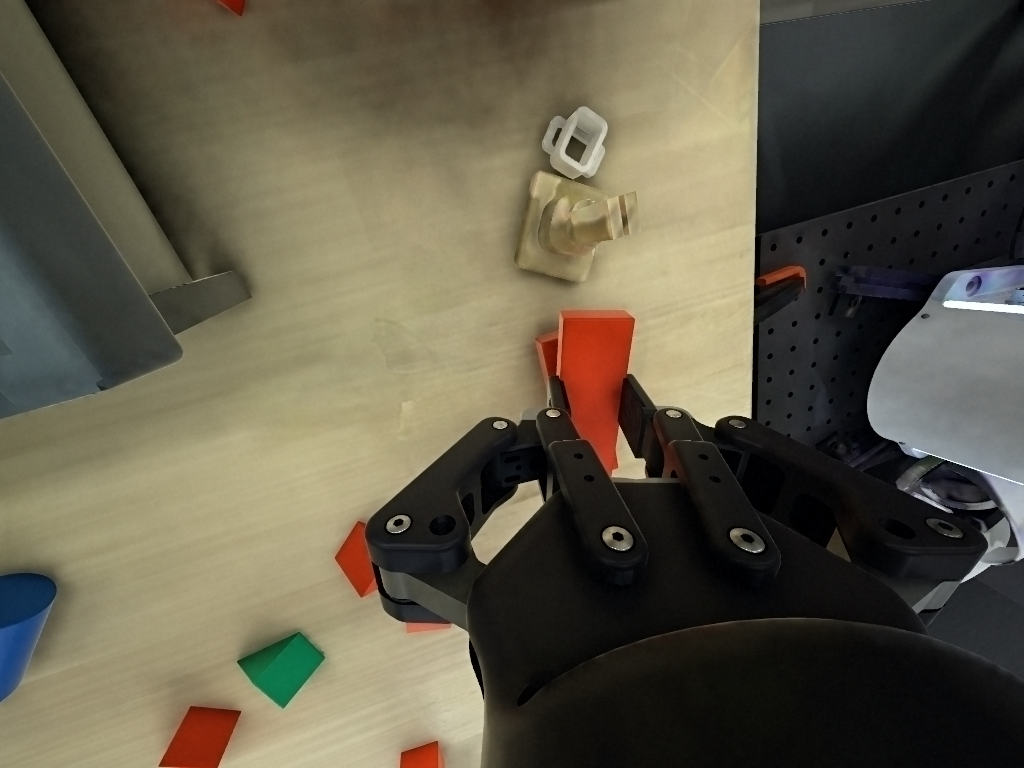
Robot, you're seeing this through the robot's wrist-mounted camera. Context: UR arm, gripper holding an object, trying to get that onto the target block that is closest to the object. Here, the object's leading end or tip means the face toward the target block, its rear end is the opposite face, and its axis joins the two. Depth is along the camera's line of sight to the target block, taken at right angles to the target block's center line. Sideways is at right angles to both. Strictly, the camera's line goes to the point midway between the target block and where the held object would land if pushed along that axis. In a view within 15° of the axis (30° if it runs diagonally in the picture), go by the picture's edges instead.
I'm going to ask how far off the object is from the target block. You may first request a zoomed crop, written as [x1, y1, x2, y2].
[360, 160, 750, 550]
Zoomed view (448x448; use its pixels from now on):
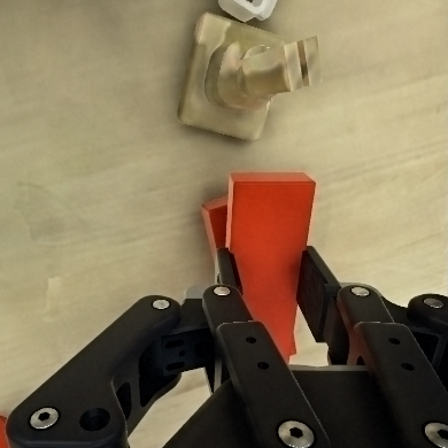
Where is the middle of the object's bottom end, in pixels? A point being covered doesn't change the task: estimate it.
(257,272)
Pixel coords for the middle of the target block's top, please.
(257,289)
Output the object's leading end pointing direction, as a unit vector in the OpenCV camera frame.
[0.00, -0.44, 0.90]
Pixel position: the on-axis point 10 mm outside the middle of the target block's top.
(265,298)
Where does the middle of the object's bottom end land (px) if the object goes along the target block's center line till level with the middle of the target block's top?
(247,263)
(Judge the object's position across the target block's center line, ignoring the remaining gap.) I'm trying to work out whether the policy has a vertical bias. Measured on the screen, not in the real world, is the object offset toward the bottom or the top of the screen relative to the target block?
Top
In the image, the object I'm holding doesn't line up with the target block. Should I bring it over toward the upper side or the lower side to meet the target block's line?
lower
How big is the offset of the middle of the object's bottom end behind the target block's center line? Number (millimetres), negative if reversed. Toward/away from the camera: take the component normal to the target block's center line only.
-14.0
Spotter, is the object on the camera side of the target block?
Yes
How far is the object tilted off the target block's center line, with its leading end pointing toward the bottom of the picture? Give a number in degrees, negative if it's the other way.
-13
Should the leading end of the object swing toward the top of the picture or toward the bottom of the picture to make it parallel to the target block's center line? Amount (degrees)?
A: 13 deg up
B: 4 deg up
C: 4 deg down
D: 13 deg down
D
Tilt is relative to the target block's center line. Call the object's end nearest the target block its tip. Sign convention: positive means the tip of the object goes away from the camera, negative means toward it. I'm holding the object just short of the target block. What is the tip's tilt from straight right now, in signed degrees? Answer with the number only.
4
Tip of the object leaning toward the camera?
No
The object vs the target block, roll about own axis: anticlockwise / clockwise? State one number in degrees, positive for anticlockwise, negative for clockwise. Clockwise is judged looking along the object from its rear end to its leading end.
-13
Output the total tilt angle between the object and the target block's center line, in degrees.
13 deg
